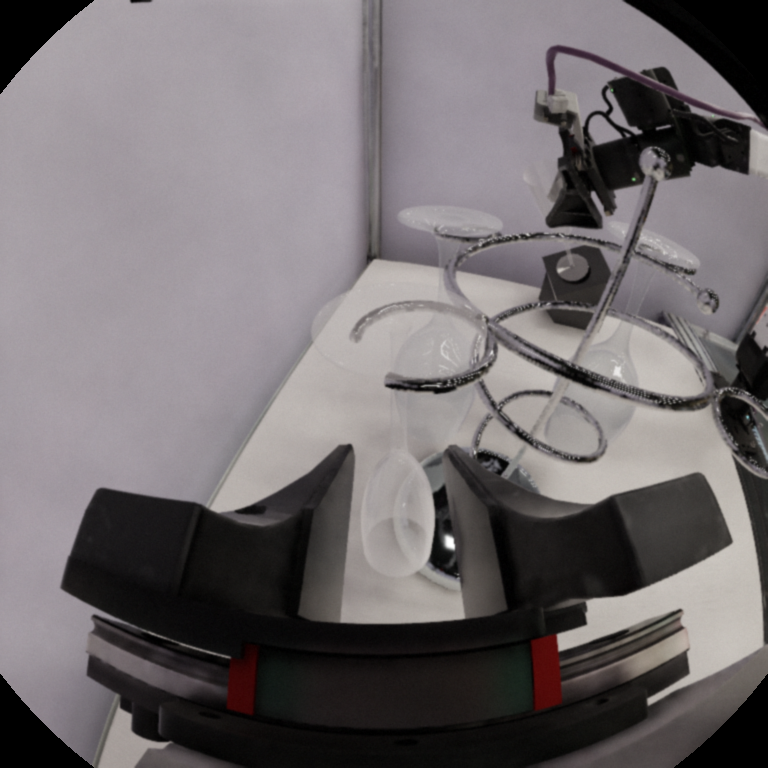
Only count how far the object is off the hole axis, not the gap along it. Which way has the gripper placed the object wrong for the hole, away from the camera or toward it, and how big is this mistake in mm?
Away from the camera, 4 mm.

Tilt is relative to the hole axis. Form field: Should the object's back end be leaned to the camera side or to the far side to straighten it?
The back end should be leaned 2° to the far side.

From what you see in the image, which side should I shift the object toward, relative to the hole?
The right

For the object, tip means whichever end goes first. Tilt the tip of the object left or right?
Left

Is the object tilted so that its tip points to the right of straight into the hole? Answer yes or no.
yes
